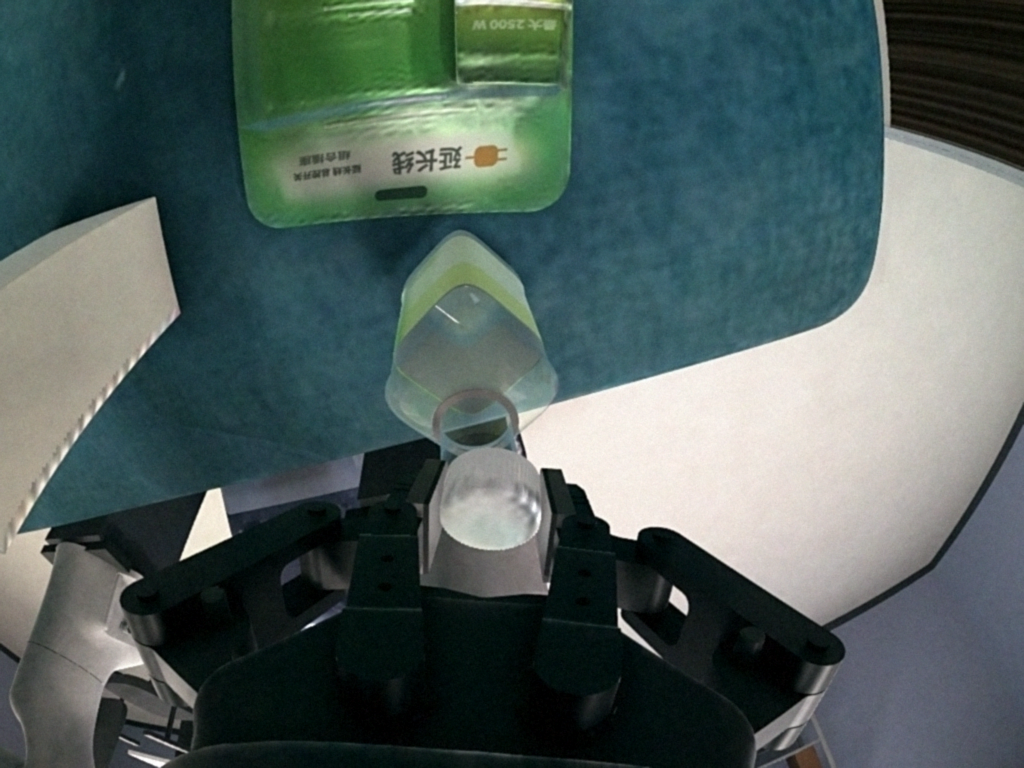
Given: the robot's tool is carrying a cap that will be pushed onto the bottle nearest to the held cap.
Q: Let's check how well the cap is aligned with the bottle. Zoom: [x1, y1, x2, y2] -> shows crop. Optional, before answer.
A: [380, 340, 590, 550]
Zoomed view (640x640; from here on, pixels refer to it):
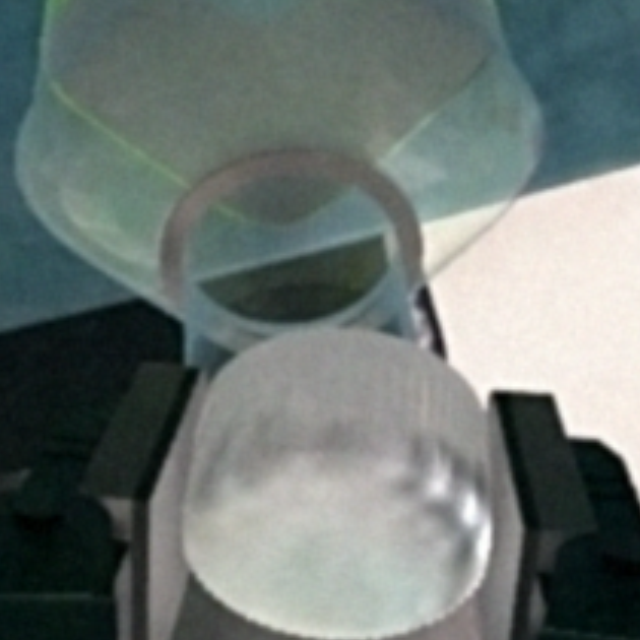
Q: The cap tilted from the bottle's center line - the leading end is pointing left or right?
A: right
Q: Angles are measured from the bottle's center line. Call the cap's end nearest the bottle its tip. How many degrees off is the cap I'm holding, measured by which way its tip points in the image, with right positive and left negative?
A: 9°
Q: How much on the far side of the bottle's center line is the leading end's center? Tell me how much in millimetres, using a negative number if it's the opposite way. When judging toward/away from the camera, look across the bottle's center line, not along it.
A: 6
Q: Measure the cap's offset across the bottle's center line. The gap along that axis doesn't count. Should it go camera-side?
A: Yes.
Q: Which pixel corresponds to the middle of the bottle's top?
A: [292, 262]
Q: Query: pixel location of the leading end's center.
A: [343, 433]
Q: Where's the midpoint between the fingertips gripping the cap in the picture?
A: [339, 483]
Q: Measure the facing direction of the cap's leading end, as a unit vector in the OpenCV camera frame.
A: [0.03, -0.56, 0.83]
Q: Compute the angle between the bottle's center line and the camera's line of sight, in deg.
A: 39°
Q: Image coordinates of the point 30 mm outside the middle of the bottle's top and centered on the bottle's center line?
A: [311, 443]
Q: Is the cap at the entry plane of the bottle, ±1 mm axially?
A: no
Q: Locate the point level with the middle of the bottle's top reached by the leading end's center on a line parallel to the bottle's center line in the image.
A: [325, 296]
